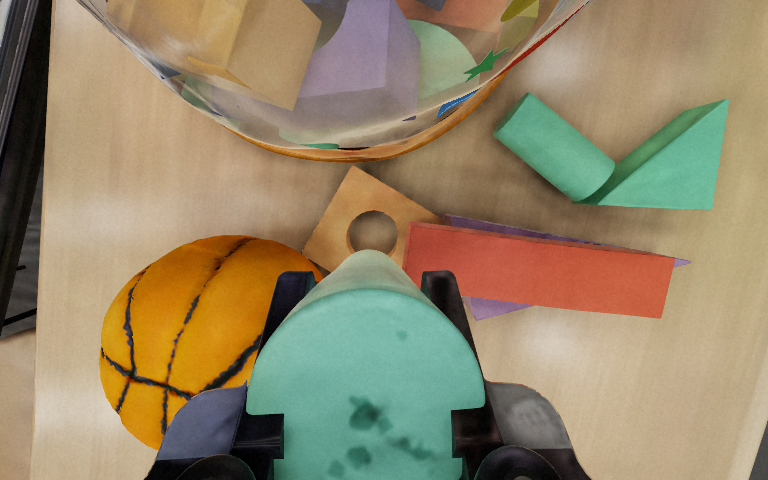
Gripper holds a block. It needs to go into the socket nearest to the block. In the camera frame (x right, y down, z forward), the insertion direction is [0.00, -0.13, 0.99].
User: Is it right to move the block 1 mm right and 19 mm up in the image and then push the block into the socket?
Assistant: Not yet. Swing the block's rear end 2° left and 7° down in the image, pivoting on its leading end. Then make that move, and slide it straight in.

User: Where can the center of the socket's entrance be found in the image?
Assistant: [373, 238]

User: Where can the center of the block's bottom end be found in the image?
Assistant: [369, 281]

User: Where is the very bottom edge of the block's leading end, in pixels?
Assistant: [369, 313]

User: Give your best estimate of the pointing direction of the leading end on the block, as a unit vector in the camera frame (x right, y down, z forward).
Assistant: [-0.04, -0.01, 1.00]

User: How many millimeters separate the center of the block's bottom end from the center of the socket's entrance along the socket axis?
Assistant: Hard to tell from nearly end-on: roughly 42 to 70 mm. A side view would settle it.

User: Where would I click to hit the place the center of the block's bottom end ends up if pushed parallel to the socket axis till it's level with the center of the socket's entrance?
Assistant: [372, 264]
